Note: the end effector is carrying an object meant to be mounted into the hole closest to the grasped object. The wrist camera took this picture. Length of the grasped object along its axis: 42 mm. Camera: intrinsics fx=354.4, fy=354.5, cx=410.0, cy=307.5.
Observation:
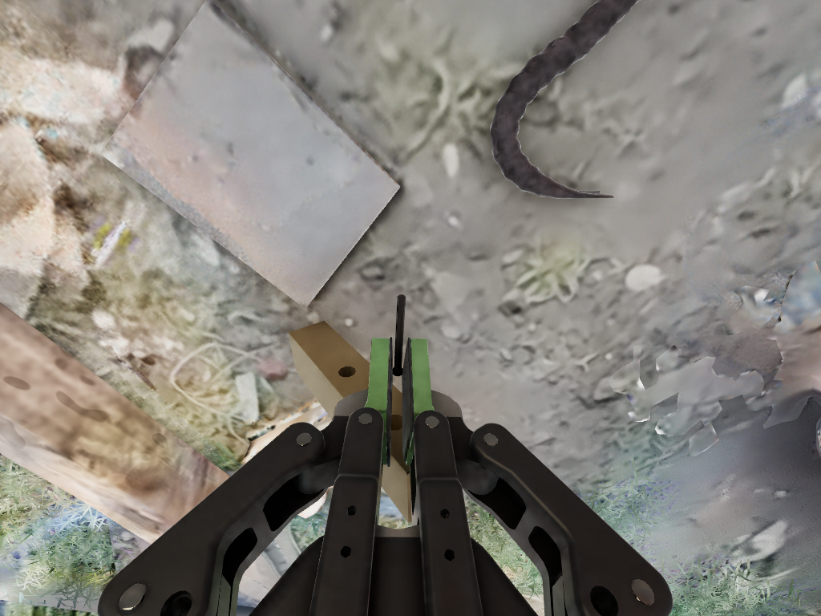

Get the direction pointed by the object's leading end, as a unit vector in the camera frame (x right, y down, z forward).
[-0.06, 0.81, 0.58]
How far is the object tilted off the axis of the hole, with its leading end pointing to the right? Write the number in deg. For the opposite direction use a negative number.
-4
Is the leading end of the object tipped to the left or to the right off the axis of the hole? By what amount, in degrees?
left, 4 degrees
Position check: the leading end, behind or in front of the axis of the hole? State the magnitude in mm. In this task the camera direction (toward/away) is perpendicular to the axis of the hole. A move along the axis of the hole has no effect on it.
0.0 mm
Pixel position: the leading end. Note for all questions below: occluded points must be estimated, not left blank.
(397, 372)
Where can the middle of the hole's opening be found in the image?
(394, 422)
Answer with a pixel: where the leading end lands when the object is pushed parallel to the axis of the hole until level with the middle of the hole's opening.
(399, 421)
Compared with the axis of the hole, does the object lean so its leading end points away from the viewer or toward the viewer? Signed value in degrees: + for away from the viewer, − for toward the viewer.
8
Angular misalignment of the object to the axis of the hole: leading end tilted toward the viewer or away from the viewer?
away
